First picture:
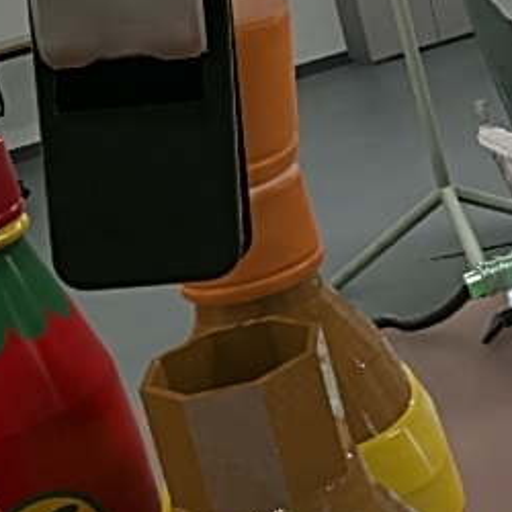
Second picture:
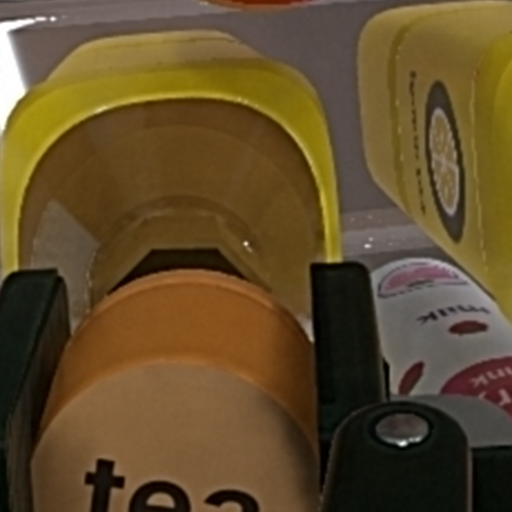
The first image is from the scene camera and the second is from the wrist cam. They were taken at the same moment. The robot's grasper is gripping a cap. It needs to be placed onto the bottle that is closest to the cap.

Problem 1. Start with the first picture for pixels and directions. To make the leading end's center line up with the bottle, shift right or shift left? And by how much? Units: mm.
Left, 0.2 mm
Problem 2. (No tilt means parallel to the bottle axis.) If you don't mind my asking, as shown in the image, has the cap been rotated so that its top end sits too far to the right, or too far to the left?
Its top end sits 11° too far to the right.
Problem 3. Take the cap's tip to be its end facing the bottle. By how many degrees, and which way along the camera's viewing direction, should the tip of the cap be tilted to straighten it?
9° toward the camera
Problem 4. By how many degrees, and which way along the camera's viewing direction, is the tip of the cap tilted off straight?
9° away from the camera
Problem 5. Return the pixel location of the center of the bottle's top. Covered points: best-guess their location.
[230, 355]
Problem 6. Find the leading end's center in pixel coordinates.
[179, 162]
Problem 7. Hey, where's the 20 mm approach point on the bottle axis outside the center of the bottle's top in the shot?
[191, 213]
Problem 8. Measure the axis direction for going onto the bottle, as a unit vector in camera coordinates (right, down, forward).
[0.25, 0.96, 0.14]
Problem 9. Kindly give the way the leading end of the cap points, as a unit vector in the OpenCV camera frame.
[0.04, 0.96, 0.27]
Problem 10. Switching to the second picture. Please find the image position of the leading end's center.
[191, 392]
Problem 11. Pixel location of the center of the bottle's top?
[182, 327]
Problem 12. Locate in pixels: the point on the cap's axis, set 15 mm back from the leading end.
[180, 468]
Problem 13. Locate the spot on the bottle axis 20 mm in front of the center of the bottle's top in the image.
[187, 372]
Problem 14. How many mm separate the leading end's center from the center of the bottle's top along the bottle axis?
26.9 mm
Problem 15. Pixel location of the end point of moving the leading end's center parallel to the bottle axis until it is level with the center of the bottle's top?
[183, 329]
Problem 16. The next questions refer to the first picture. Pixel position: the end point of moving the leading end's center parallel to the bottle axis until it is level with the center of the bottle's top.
[232, 354]
